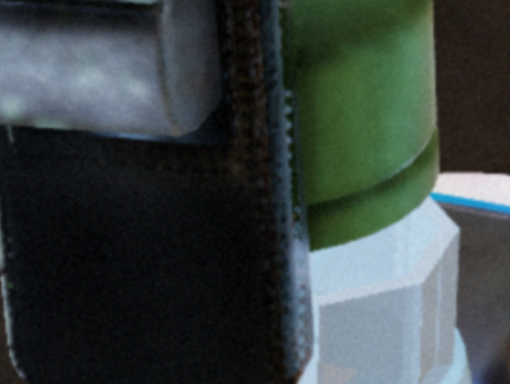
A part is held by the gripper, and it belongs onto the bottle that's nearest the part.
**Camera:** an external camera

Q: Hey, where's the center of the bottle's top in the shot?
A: (314, 228)
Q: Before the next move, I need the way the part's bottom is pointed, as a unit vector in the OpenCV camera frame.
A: [0.02, 0.85, 0.52]
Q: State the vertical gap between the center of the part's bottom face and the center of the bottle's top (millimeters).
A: 5.5 mm
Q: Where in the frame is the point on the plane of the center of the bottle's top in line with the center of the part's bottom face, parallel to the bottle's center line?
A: (258, 237)
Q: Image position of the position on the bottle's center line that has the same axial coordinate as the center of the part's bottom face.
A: (315, 166)
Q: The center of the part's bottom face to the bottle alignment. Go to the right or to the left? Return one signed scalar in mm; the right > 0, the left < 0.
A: 4.3
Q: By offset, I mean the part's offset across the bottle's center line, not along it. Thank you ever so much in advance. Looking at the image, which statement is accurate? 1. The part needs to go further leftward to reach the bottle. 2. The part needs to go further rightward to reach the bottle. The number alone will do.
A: 2
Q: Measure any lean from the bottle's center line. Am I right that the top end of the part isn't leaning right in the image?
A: Yes
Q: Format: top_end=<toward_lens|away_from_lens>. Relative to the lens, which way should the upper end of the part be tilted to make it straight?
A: top_end=toward_lens
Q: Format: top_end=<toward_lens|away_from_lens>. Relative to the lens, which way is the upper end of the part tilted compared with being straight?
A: top_end=away_from_lens
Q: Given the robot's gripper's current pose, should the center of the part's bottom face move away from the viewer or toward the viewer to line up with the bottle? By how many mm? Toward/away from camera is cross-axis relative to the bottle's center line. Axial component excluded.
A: away, 1.5 mm
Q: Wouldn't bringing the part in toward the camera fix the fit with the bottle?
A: No
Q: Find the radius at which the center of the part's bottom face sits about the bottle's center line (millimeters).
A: 4.5 mm
